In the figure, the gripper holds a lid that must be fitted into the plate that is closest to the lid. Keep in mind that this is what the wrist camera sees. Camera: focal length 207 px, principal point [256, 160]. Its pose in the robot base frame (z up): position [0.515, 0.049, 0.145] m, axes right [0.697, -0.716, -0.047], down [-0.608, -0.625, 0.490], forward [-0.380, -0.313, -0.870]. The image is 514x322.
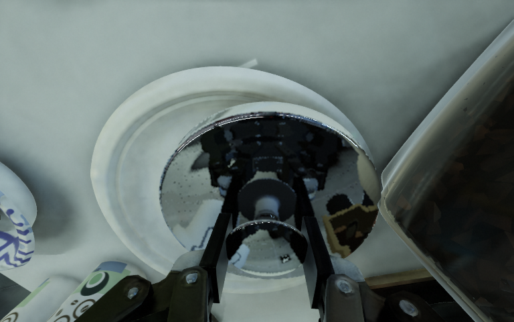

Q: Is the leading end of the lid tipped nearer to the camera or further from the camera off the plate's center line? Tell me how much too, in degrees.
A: nearer, 1°
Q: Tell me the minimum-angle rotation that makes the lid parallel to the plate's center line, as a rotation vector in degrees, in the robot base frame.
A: [-1, 1, 0]
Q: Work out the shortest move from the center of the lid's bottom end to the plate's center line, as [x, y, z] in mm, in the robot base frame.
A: [-43.0, -5.6, 0.0]
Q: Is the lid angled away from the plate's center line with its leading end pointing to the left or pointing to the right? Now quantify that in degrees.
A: 0°
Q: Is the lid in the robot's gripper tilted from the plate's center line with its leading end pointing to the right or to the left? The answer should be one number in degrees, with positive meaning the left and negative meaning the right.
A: 0
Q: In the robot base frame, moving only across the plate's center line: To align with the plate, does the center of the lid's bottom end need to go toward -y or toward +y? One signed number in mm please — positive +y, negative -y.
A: -5.6
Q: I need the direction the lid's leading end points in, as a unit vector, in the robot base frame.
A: [0.02, 0.01, -1.00]
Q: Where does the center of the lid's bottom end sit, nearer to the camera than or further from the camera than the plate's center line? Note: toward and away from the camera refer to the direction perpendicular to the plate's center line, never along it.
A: nearer
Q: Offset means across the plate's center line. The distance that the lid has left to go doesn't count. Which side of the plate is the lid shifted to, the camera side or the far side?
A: The camera side, 37.3 mm.
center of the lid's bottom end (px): [266, 200]
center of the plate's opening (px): [234, 217]
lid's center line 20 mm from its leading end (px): [266, 224]
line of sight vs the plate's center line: 46°
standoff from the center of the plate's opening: 18.5 mm
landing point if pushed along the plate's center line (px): [267, 184]
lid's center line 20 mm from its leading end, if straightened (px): [266, 223]
